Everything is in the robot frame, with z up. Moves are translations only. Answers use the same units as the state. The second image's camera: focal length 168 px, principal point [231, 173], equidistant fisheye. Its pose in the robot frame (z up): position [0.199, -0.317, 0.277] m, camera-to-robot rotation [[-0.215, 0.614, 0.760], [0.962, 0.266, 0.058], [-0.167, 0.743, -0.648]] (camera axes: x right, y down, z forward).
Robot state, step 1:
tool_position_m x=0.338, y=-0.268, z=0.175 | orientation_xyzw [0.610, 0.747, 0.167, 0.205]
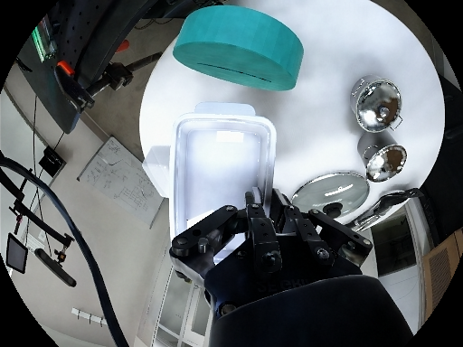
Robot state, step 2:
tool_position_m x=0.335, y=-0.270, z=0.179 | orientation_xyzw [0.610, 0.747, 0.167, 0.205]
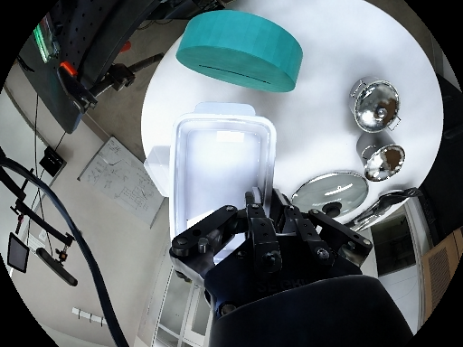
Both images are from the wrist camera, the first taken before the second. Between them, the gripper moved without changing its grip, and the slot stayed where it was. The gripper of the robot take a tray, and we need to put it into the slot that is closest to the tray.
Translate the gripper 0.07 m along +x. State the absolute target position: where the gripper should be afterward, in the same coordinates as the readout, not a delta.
x=0.405, y=-0.270, z=0.179
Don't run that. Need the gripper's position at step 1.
x=0.338, y=-0.268, z=0.175
